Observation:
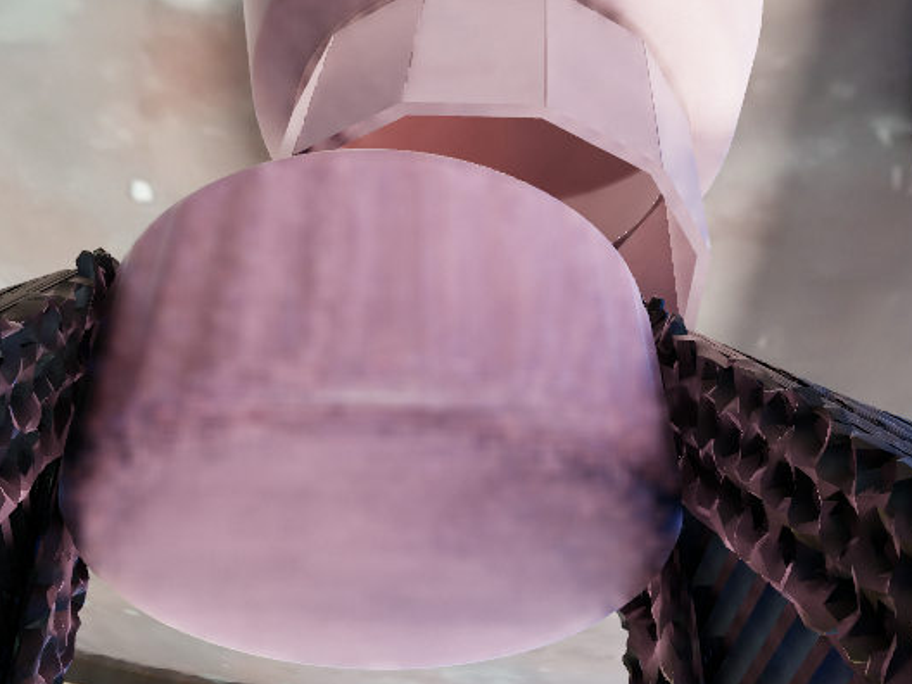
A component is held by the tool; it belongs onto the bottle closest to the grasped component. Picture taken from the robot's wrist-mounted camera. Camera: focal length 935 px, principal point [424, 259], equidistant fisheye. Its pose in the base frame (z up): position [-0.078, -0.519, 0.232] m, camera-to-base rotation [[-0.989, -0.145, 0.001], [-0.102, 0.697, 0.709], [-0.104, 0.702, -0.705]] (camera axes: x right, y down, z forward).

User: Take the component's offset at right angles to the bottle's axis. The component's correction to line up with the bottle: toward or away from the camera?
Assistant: Toward
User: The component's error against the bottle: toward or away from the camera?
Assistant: Away
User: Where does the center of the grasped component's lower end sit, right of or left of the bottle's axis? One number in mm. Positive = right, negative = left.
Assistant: -9.5
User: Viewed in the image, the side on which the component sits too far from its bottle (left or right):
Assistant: Left
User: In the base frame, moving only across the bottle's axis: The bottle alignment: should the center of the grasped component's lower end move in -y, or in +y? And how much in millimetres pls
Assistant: 3.2 mm -y
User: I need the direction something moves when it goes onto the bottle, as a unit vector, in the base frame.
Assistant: [0.00, 0.00, -1.00]
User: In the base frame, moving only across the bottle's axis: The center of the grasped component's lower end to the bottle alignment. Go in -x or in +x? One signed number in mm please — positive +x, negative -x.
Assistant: -9.5
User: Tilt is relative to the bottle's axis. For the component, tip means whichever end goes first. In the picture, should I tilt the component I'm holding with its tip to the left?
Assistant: No
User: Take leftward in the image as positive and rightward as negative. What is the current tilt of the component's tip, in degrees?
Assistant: 6.5°
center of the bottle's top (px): [477, 288]
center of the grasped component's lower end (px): [375, 343]
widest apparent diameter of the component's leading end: 518 px
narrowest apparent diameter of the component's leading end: 337 px
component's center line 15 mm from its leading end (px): [371, 471]
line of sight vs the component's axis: 51.1°
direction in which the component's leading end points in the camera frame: [-0.01, -0.72, 0.70]
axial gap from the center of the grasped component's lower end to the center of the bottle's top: 6.5 mm
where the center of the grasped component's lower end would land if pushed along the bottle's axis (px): [384, 296]
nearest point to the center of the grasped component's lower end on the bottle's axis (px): [473, 336]
